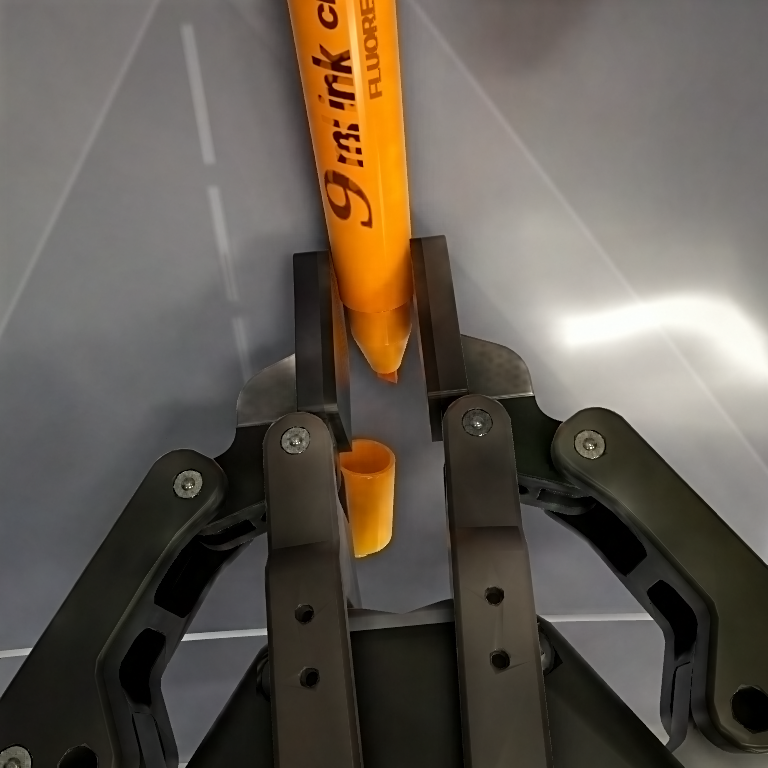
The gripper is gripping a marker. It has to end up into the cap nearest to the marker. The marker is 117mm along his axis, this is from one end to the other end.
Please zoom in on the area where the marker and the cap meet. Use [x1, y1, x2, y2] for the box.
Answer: [240, 230, 510, 500]
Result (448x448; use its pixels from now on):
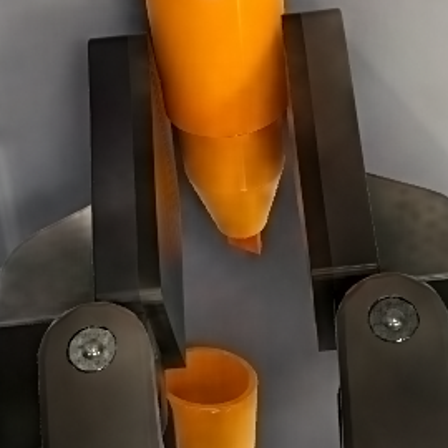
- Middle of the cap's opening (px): (205, 376)
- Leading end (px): (249, 250)
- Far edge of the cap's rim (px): (207, 350)
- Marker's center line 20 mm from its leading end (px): (235, 139)
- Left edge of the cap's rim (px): (159, 372)
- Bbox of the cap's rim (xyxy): [160, 350, 250, 404]
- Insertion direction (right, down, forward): [-0.08, 0.86, 0.50]
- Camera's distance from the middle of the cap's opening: 18.1 cm
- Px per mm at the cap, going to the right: 6.6
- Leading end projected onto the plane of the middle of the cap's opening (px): (238, 358)
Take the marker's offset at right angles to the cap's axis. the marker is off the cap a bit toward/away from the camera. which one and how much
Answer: away, 5.6 mm
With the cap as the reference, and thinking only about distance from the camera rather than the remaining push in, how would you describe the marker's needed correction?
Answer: Closer to the camera
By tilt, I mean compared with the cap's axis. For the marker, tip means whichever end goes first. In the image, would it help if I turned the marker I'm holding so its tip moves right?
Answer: No
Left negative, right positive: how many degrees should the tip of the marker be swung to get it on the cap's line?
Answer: -9°
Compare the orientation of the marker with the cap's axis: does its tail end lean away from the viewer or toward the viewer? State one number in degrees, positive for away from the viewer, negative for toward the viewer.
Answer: -11
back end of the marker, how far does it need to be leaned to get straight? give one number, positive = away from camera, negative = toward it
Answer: +11°
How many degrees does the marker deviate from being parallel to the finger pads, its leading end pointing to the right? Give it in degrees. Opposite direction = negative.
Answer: 0
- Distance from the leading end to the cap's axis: 7.4 mm
